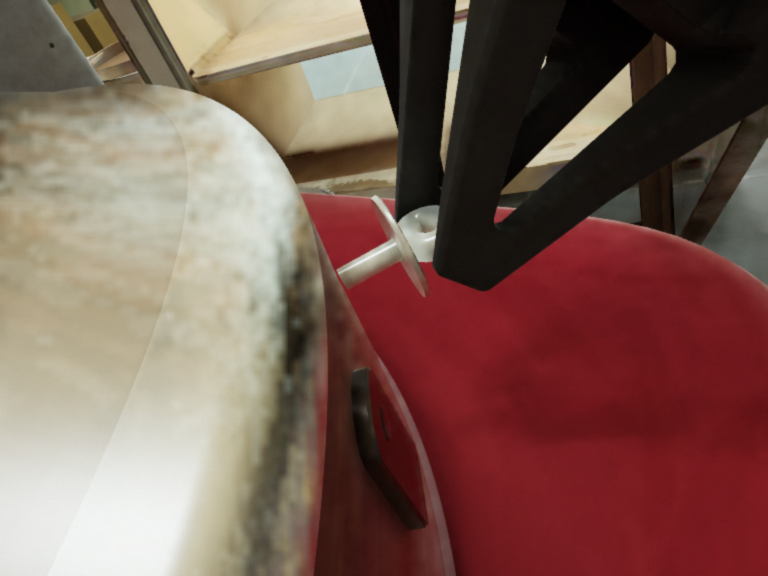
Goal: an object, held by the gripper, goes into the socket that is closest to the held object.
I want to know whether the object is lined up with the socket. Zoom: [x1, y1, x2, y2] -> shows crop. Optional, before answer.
[270, 190, 450, 370]
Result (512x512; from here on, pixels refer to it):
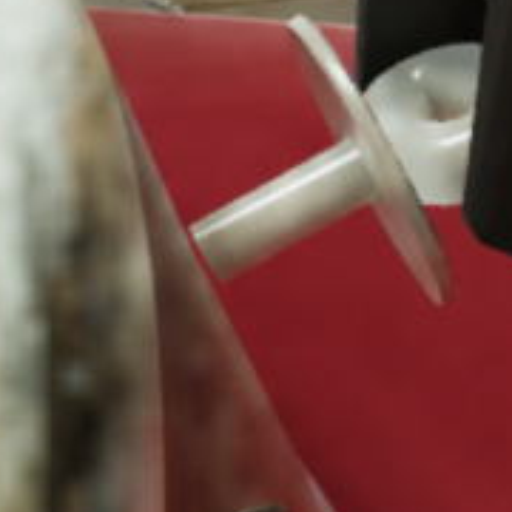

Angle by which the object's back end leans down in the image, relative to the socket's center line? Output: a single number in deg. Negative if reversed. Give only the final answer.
-5
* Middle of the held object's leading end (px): (205, 255)
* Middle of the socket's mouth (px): (211, 298)
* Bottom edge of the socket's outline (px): (227, 333)
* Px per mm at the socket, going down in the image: 12.2
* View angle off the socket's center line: 89°
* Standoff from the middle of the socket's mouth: 1.0 mm
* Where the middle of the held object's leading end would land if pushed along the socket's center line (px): (194, 260)
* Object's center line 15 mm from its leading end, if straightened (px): (367, 182)
